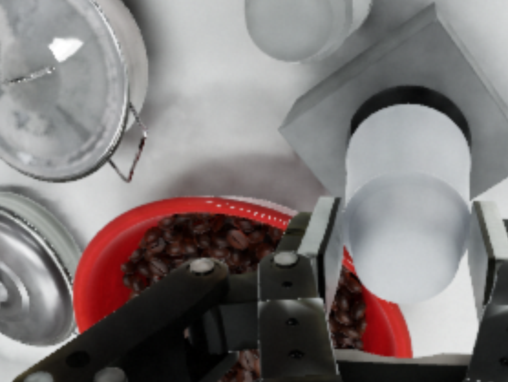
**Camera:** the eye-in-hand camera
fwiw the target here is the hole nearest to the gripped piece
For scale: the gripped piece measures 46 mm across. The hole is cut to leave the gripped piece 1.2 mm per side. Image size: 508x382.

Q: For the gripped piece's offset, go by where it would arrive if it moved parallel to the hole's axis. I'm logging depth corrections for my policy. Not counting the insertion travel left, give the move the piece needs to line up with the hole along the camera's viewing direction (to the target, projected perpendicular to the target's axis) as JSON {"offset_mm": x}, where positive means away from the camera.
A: {"offset_mm": -3}
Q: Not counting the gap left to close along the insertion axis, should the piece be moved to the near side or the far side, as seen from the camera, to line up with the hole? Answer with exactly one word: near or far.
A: near
